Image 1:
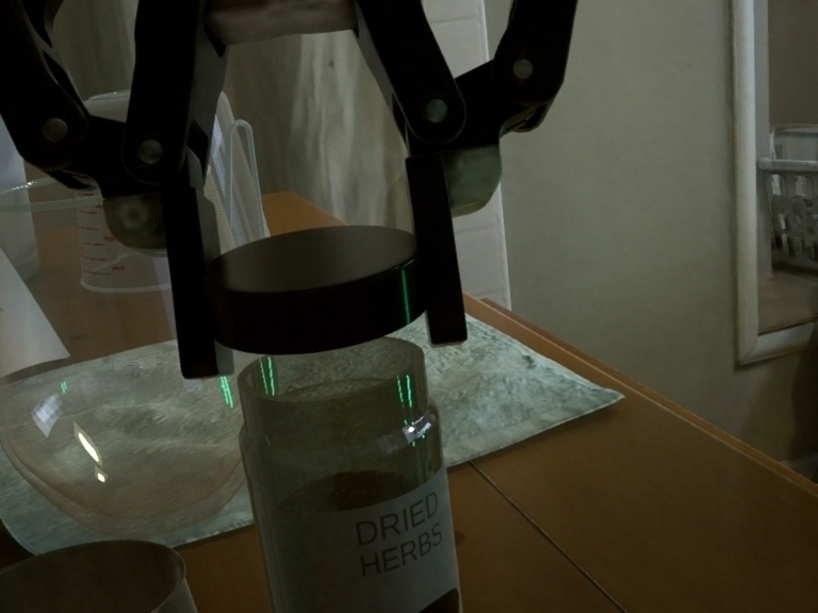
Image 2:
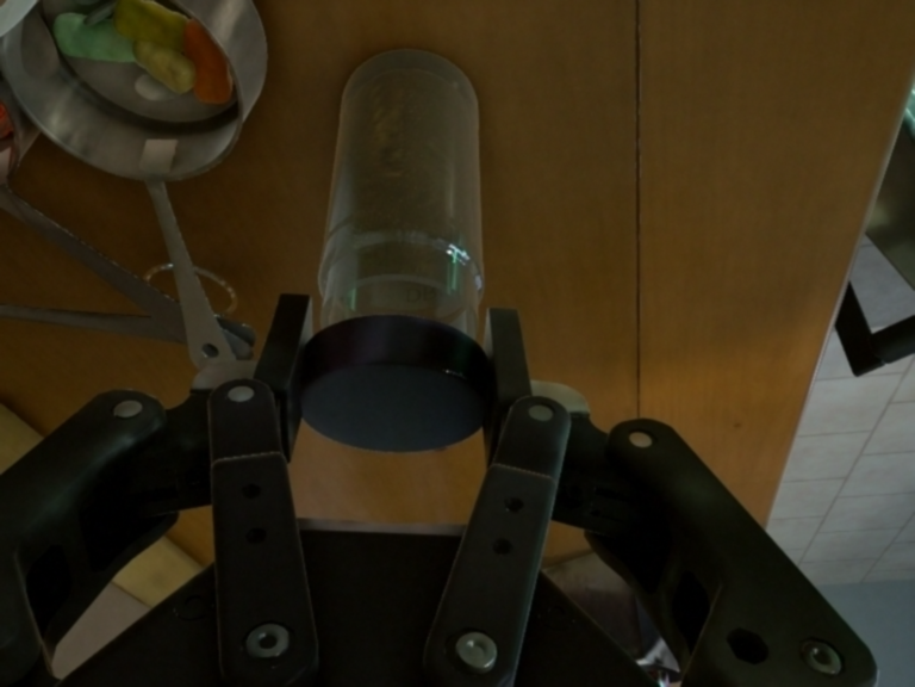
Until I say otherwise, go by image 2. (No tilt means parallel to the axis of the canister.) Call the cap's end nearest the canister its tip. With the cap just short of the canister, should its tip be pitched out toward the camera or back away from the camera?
Back away from the camera
